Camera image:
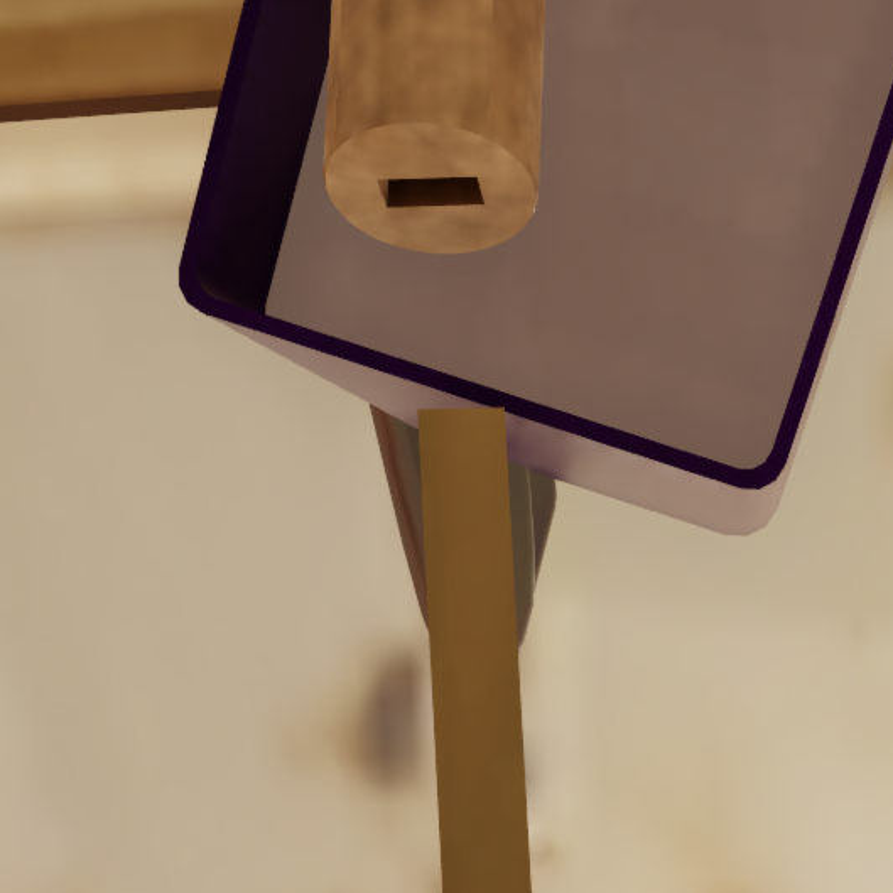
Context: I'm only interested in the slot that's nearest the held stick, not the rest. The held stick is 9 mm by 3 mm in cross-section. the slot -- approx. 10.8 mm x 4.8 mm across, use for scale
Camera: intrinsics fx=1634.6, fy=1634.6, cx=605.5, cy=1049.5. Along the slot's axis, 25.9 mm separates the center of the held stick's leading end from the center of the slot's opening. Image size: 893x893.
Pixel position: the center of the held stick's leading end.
(461, 415)

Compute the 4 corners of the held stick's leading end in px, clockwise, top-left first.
(417, 409), (504, 407), (504, 421), (418, 423)

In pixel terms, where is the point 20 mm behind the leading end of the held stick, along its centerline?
(471, 601)

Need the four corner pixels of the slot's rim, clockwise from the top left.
(376, 179), (476, 176), (484, 204), (386, 207)

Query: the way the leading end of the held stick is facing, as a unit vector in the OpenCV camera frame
[-0.06, -0.99, 0.08]

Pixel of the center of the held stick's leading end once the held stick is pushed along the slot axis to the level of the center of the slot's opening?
(470, 182)

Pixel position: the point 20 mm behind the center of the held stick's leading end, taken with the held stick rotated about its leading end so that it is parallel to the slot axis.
(453, 600)

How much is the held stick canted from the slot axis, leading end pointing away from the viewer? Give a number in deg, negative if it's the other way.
-1

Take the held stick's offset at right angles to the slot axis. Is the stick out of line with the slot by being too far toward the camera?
Yes

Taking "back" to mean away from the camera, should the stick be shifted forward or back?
back

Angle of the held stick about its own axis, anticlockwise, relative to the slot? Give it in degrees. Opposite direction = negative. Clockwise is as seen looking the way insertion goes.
-10

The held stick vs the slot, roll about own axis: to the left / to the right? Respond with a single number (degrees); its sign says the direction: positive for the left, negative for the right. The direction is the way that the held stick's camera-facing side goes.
-10

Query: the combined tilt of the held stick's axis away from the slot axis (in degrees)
5
